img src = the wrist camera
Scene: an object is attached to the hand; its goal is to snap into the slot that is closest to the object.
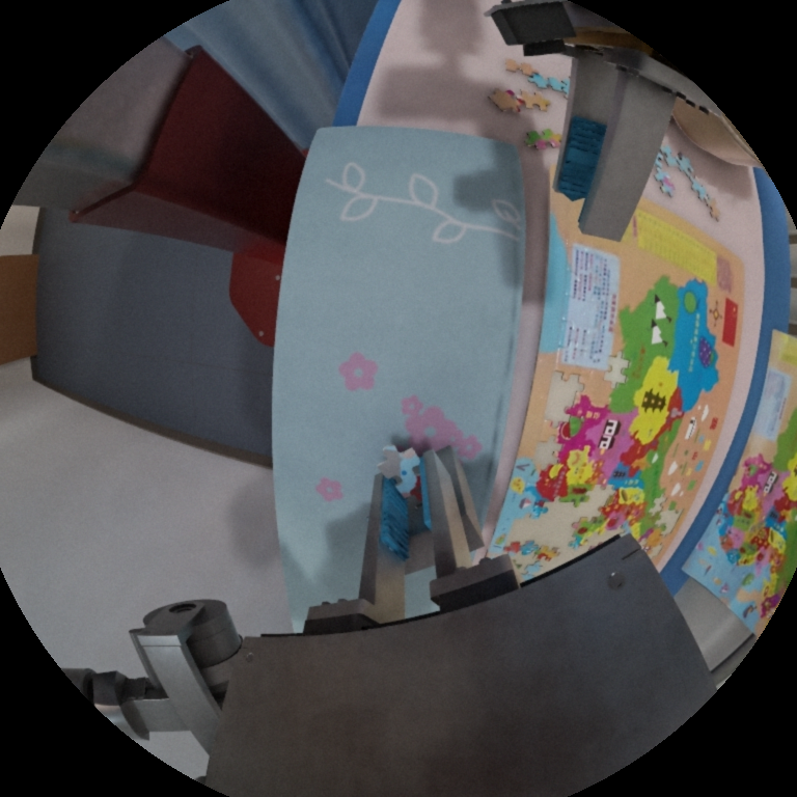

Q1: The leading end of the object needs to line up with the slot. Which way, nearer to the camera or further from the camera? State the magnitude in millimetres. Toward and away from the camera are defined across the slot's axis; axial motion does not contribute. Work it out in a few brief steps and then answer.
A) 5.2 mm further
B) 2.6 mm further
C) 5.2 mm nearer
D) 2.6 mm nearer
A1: Leading end at (425, 499), slot at (432, 499)
Gap along the axis ≈ 1.3 mm
Pushed straight in, it lands at (426, 500)
Its miss has a component of 2.3 px further from the camera
Scale that way ≈ 0.9 px/mm
Offset = 2.3 / 0.9 = 2.6 mm
Answer: D
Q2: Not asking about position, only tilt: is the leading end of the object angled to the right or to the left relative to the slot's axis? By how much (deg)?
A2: 3° right
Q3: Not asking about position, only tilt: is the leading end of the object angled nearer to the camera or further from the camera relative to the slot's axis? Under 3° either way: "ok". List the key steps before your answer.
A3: Leading end at (425, 499)
30 mm back along its center line: (398, 463)
If it were straight, that would be at (399, 458)
The difference has a component of 3.0 px nearer to the camera
At about 0.7 px/mm, that's 3.0 / 0.7 = 4.3 mm
Its tail end leans asin(4.3 / 30) = 8° that way, so its leading end points further from the camera
Answer: further
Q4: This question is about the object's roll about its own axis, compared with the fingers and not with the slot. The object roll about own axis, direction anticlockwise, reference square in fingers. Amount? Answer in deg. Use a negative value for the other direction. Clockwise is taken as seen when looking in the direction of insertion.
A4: +2
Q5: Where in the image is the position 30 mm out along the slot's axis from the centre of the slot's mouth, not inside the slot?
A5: (407, 458)
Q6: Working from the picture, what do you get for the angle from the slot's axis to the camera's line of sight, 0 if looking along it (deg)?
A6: 58
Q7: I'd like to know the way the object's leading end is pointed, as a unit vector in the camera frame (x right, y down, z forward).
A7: [0.51, 0.79, 0.34]
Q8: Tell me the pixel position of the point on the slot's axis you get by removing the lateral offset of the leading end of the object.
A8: (431, 497)
